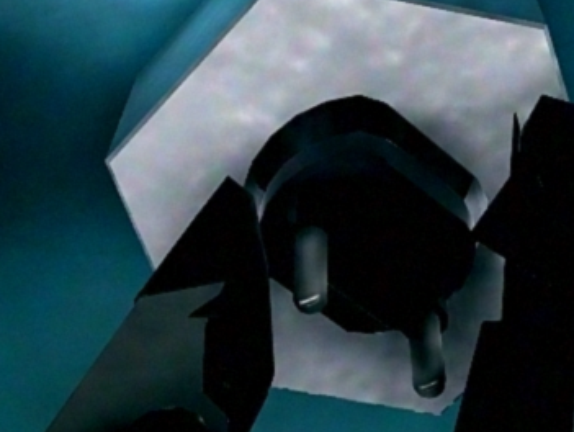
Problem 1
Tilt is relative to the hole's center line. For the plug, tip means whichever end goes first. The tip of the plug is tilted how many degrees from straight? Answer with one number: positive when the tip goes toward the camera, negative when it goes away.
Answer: +5°

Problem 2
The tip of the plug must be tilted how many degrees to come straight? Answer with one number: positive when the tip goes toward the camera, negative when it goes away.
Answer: -5°

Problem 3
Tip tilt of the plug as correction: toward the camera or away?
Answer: As correction, the tip should be tilted 5° away from the camera.
